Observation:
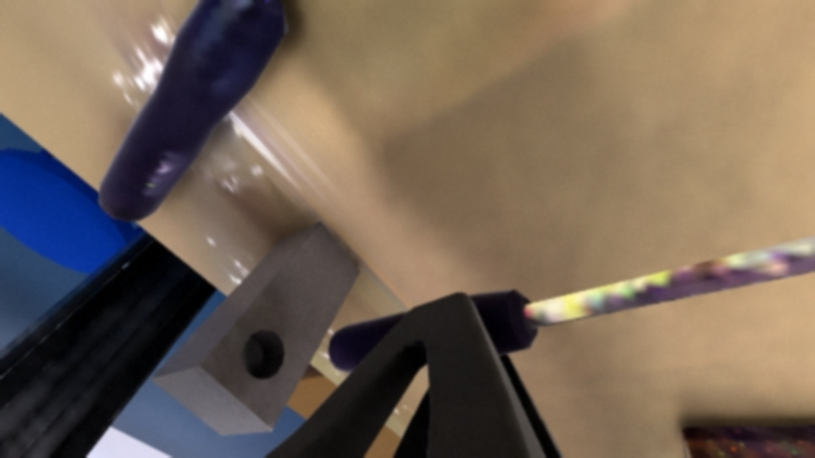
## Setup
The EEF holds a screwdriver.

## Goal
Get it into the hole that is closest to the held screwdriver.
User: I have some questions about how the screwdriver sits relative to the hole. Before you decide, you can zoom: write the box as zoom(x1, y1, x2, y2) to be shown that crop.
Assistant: zoom(190, 218, 430, 458)
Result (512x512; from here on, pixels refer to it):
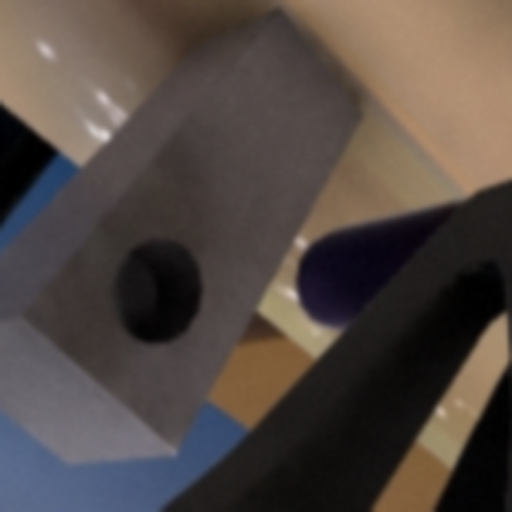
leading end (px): [325, 282]
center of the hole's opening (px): [160, 289]
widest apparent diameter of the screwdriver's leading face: 92 px
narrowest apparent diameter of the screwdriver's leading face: 67 px
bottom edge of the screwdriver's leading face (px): [332, 329]
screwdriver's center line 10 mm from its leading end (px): [377, 271]
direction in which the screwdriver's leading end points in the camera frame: [-0.77, 0.32, 0.55]
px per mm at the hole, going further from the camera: 5.8
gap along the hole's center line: 31 mm
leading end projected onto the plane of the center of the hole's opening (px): [179, 314]
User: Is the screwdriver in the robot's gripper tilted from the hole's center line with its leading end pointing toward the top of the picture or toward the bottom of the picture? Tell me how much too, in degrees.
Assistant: 0°
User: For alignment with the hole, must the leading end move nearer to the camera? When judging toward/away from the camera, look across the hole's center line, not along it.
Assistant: yes
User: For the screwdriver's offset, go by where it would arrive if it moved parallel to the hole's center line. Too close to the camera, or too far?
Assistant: Too far.
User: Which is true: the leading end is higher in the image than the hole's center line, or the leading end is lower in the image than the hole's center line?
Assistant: lower
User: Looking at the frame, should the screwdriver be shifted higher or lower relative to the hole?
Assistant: Higher
